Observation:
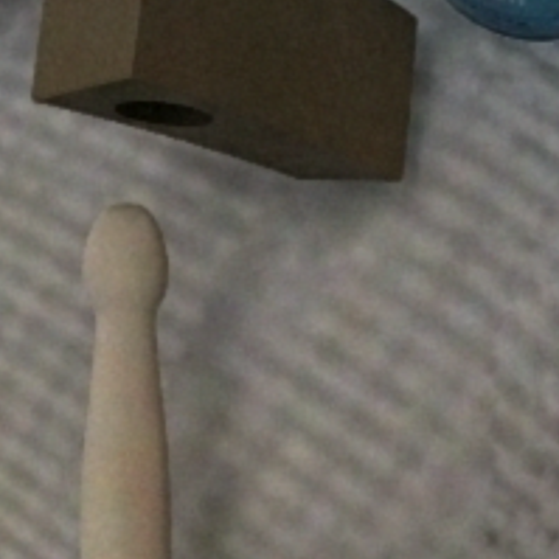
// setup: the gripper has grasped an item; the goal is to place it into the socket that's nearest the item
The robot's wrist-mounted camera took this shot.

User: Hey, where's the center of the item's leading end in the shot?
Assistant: [125, 203]
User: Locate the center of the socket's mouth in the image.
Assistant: [163, 114]
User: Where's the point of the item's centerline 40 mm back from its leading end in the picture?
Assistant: [126, 449]
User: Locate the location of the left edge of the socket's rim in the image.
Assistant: [113, 108]
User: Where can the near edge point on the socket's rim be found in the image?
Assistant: [166, 102]
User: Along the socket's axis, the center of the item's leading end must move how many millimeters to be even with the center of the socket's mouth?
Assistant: 13 mm
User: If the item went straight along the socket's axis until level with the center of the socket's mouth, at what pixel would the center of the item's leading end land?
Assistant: [135, 122]
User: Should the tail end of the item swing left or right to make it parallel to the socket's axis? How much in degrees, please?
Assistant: left, 7°
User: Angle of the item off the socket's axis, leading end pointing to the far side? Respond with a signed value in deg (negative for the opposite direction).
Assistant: -3
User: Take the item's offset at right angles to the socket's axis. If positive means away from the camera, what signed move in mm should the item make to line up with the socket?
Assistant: -8 mm
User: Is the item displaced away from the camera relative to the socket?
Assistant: Yes
